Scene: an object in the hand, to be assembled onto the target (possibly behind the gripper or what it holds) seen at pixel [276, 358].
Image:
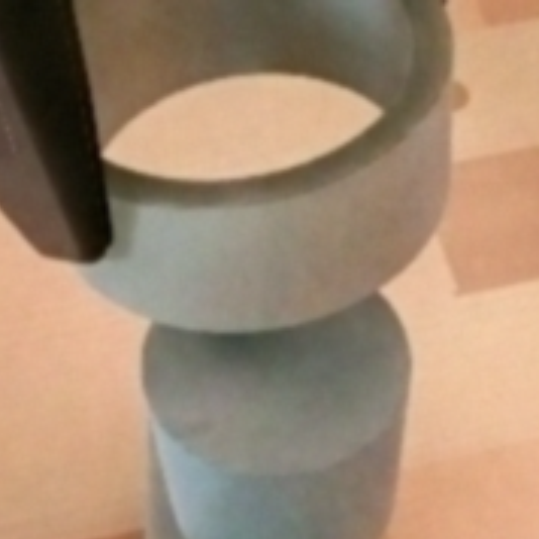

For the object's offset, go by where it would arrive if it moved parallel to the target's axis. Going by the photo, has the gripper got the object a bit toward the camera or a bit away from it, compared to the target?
A bit away from the camera, 13.0 mm.
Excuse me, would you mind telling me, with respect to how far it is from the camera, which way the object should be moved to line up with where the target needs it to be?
Nearer the camera
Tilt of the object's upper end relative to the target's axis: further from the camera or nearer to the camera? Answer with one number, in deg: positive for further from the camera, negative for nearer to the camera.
6
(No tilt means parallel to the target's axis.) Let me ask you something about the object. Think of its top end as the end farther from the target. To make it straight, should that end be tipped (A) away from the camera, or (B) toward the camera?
B
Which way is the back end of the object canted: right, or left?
It's canted left.
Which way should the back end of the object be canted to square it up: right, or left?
It should be canted right.
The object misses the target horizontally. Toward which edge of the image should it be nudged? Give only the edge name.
right
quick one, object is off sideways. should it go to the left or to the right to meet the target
to the right
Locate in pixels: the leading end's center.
(250, 182)
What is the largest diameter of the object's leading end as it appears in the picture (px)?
399
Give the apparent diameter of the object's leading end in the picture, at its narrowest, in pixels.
277
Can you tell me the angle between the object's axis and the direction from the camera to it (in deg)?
49
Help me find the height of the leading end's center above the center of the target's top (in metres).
0.0120
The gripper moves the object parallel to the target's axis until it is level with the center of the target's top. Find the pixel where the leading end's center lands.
(256, 261)
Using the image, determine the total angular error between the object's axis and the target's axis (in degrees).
7
